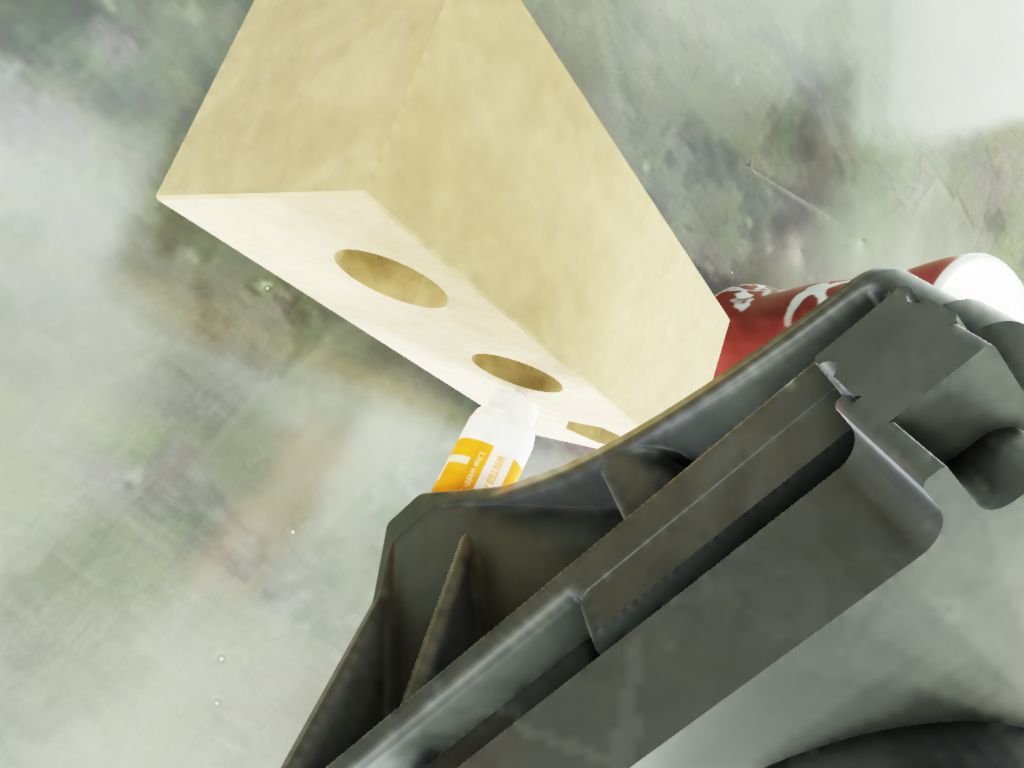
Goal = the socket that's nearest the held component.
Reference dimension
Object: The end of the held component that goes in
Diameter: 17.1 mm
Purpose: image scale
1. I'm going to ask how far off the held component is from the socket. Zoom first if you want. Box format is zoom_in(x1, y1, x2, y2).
zoom_in(390, 310, 620, 540)
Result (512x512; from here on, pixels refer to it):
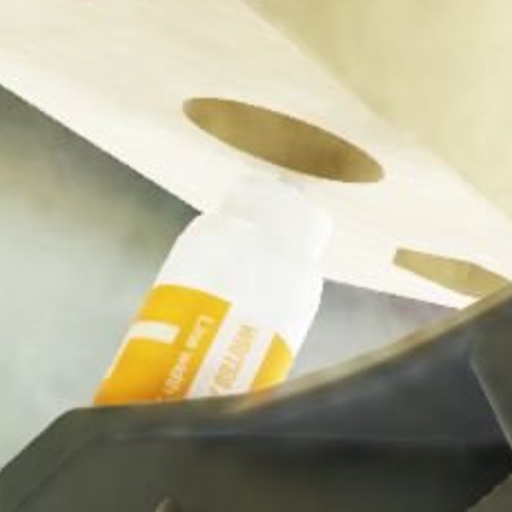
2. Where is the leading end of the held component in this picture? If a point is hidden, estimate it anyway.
(295,177)
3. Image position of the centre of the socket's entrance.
(282,142)
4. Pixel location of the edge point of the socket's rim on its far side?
(275,164)
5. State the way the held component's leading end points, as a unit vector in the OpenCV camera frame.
[0.41, -0.81, 0.42]
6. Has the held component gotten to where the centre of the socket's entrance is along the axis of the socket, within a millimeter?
yes
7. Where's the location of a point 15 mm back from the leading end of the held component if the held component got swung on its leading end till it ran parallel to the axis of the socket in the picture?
(251,302)
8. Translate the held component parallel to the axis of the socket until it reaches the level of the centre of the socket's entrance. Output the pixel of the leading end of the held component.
(298,170)
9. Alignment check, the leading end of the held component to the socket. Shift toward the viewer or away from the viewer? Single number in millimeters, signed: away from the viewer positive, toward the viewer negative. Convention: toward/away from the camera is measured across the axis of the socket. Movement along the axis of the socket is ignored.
-10.4
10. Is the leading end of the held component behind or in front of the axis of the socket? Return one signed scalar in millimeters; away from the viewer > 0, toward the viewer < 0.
10.4
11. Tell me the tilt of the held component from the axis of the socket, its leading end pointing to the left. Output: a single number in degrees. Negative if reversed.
-7
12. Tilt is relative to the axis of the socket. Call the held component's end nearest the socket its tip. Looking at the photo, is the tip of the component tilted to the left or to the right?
To the right.
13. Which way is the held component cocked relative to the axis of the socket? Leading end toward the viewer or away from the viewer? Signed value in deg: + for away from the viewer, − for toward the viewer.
12
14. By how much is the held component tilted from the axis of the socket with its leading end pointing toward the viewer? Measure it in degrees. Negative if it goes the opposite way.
-12
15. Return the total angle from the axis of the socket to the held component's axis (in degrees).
14
